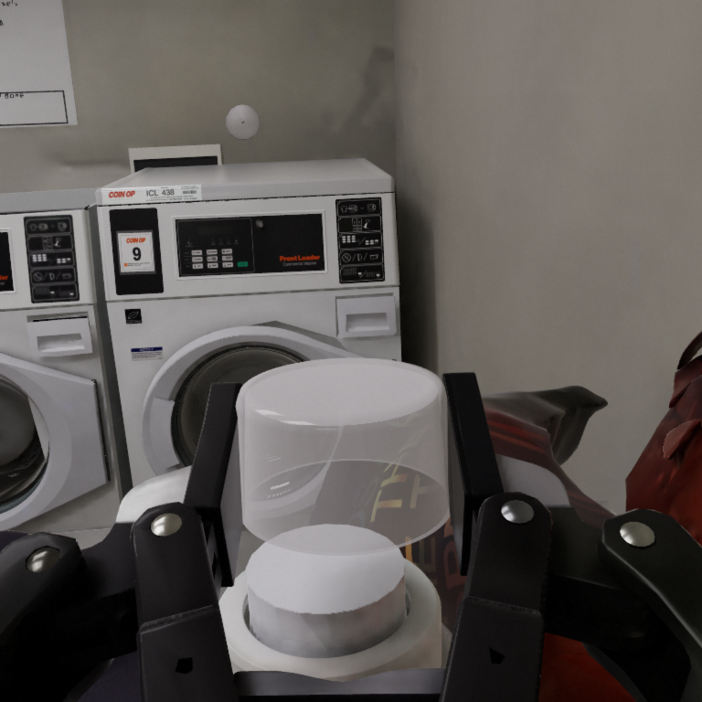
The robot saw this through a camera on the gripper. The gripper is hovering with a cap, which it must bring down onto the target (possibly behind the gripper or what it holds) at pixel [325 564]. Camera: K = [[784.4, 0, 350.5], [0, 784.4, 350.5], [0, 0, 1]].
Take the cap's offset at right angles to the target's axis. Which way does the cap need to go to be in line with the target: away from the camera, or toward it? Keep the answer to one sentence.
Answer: It needs to go away from the camera.
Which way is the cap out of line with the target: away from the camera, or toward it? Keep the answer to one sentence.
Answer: It is out of line toward the camera.
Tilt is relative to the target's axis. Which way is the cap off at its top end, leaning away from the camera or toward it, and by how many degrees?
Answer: Away from the camera, 3°
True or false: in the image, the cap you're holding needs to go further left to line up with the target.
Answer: True
